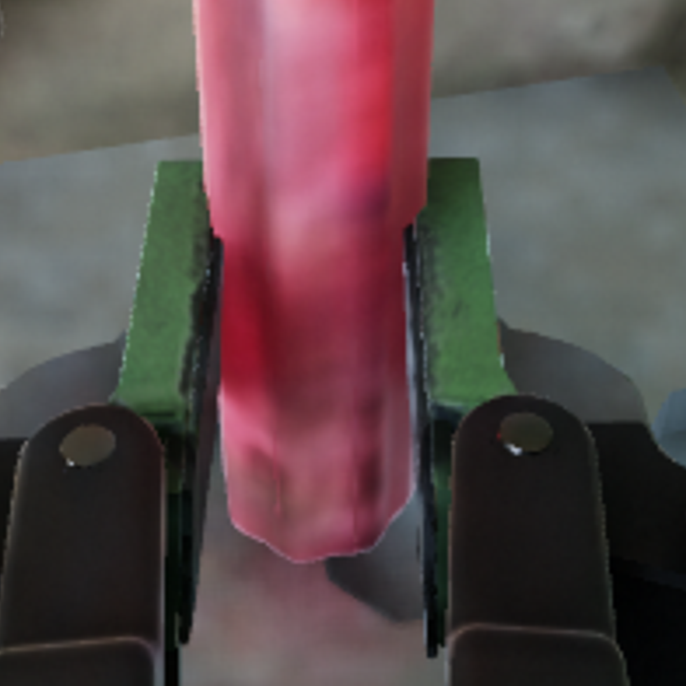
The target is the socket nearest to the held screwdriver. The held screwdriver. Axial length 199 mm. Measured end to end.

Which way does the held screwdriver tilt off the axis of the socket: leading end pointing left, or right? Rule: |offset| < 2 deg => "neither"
neither
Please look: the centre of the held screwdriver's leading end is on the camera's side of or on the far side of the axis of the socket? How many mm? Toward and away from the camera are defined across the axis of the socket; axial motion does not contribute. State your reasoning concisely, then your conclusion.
Leading end at [318, 490], socket at [412, 524]
Gap along the axis ≈ 7.8 mm
Pushed straight in, it lands at [320, 523]
Its miss has a component of 1.3 px away from the camera
Scale that way ≈ 7.41 px/mm
Offset = 1.3 / 7.41 = 0.2 mm
=> Far side, 0.2 mm
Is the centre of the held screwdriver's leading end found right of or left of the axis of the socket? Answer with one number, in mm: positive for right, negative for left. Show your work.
Leading end at [318, 490], socket at [412, 524]
Gap along the axis ≈ 7.8 mm
Pushed straight in, it lands at [320, 523]
Its miss has a component of 92.7 px left
Scale that way ≈ 7.88 px/mm
Offset = 92.7 / 7.88 = 11.8 mm
=> -11.8
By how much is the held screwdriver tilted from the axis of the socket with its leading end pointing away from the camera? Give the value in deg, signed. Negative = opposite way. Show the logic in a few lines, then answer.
Leading end at [318, 490]
50 mm back along its center line: [310, 174]
If it were straight, that would be at [305, 224]
The difference has a component of 53.5 px away from the camera
At about 7.37 px/mm, that's 53.5 / 7.37 = 7.3 mm
Its rear end leans asin(7.3 / 50) = 8° that way, so its leading end points towards the camera
=> -8
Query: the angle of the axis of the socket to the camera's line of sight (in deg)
29 deg
